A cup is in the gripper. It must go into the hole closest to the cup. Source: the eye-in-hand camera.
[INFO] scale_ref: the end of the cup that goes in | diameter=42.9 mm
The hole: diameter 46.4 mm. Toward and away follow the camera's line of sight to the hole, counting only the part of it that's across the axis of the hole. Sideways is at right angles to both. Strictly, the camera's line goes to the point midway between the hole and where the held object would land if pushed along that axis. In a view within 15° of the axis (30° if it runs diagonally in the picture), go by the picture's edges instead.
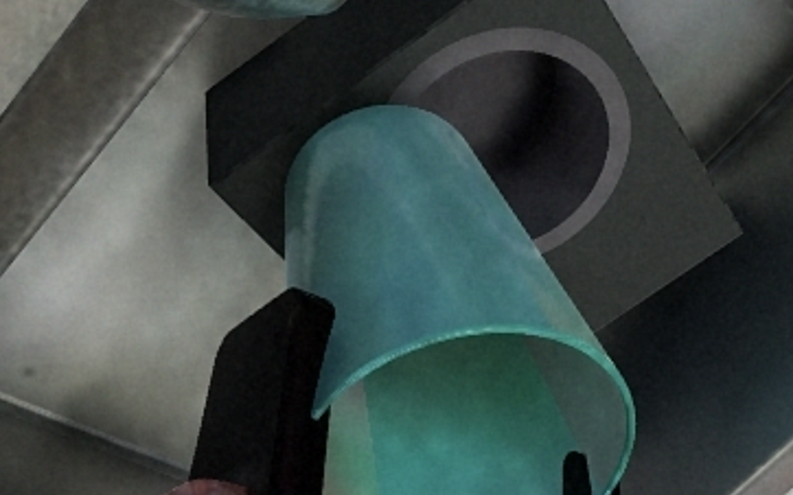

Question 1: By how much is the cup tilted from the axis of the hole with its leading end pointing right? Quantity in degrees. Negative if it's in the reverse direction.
1
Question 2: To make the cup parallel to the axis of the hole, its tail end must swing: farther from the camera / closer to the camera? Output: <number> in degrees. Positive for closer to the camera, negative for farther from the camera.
1
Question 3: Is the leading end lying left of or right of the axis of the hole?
left
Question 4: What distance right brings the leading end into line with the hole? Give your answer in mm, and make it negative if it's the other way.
24.5
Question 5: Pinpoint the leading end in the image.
(381, 188)
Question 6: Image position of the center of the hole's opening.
(502, 155)
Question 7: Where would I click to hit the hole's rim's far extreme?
(538, 237)
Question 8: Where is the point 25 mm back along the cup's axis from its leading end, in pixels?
(407, 268)
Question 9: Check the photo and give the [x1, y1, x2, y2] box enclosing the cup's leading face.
[283, 102, 475, 267]
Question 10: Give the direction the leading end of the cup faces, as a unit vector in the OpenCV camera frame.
[-0.19, -0.44, 0.88]
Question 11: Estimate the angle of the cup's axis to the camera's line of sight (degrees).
35
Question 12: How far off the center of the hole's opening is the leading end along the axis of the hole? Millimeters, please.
0.5 mm
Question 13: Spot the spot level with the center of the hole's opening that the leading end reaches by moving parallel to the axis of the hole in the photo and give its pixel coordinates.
(381, 187)
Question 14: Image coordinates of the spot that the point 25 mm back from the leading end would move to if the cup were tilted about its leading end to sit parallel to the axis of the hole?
(409, 266)
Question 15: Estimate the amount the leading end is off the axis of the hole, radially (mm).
25.2
